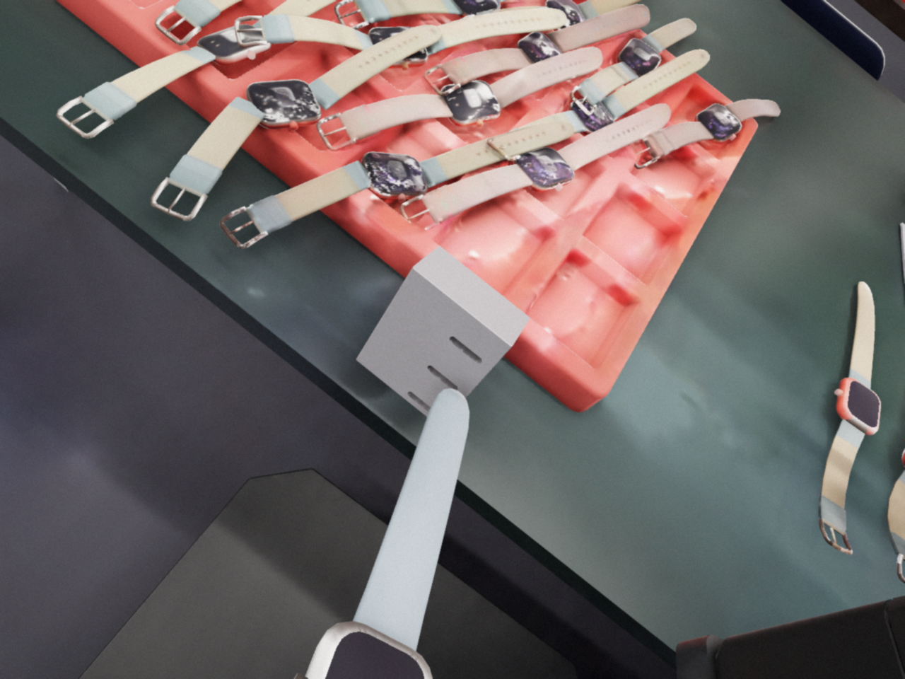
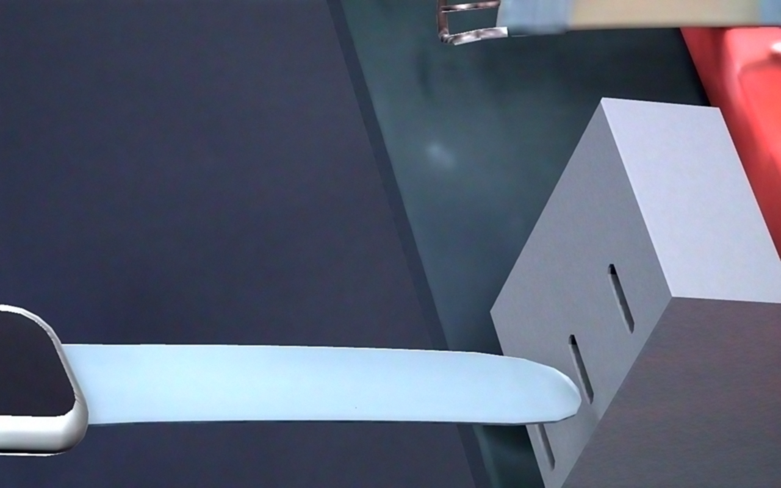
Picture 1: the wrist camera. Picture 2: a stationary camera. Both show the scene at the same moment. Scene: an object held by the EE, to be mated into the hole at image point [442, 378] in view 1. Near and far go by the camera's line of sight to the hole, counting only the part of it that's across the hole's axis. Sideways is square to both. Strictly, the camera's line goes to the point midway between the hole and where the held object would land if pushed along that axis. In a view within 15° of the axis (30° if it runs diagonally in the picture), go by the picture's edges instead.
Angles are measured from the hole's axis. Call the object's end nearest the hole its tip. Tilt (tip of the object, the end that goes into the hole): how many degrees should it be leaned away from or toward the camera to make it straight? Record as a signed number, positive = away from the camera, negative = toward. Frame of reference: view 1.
-10°
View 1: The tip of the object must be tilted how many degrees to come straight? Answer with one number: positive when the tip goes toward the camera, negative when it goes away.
+10°
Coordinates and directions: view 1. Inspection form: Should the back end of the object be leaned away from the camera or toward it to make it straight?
The back end should be leaned 10° away from the camera.
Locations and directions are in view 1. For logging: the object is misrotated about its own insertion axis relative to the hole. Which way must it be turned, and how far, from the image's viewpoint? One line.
clockwise 2 degrees
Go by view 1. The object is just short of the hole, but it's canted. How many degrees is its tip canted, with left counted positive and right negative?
+11°
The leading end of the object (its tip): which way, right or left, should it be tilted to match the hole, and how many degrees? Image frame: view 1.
Right, 11°
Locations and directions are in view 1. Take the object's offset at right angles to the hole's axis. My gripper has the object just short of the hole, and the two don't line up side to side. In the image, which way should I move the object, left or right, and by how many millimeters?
Left, 10.1 mm
